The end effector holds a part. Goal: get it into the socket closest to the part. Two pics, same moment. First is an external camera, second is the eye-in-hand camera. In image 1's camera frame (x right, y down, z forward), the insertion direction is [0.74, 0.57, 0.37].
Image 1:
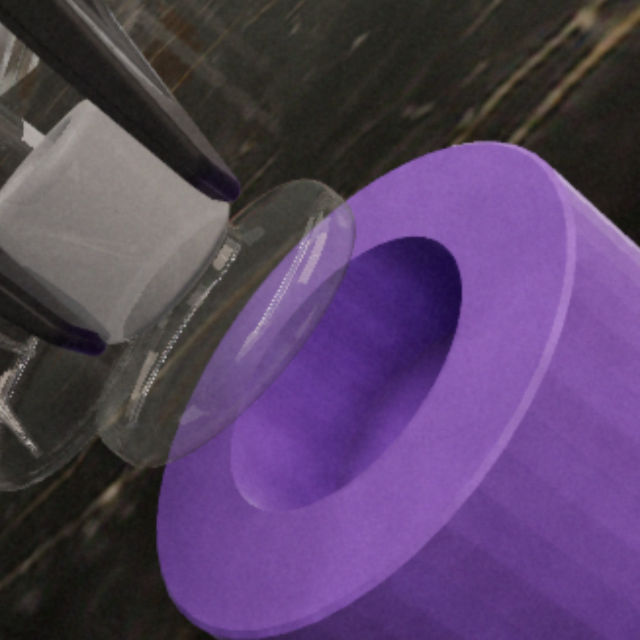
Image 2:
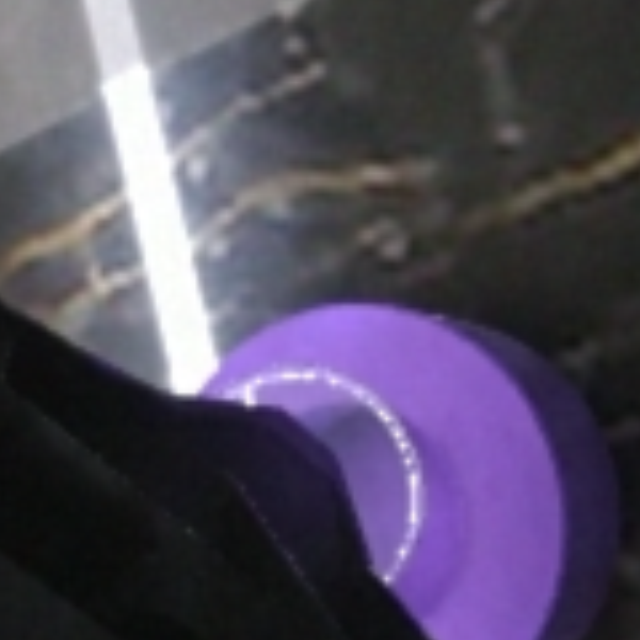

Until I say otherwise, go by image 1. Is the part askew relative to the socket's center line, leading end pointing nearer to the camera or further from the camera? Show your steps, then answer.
If it were straight, the part would be seen about 65° from end-on
It's seen about 72° from end-on
Its tail end leans 72 - 65 = 7° further from the camera, so its leading end points nearer to the camera
Answer: Nearer
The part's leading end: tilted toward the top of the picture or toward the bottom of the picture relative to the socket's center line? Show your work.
Leading end at [242, 335]
30 mm back along its center line: [38, 162]
If it were straight, that would be at [31, 180]
The difference has a component of 18.2 px toward the top of the picture
At about 9.48 px/mm, that's 18.2 / 9.48 = 1.9 mm
Its tail end leans asin(1.9 / 30) = 4° that way, so its leading end points toward the bottom of the picture
Answer: Down
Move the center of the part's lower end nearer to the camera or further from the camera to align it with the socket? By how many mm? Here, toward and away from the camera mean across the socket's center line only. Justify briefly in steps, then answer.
Image 1: leading end at [242, 335], socket at [338, 368]
Image 2: leading end at [303, 493], socket at [344, 526]
Let g be the gap along the axis, d the offset away from image 1's camera, and s the offset downward in image 1
s ≈ 3.7 mm
In image 1 it looks 10.8 mm out along the axis: 0.88 g + 0.48 d - 0.01 s = 10.8
In image 2 it looks -5.5 mm across the axis (down is positive): 0.84 d - 0.54 s = -5.5
Solving: g = 14.6 mm, d = -4.2 mm
Answer: Further, 4.2 mm
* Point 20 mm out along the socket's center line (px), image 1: [215, 275]
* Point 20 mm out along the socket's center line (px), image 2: [286, 533]
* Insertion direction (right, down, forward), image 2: [0.54, -0.06, 0.84]
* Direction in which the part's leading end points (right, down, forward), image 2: [0.51, -0.19, 0.84]
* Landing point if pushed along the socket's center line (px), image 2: [344, 490]
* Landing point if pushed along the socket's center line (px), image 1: [334, 403]
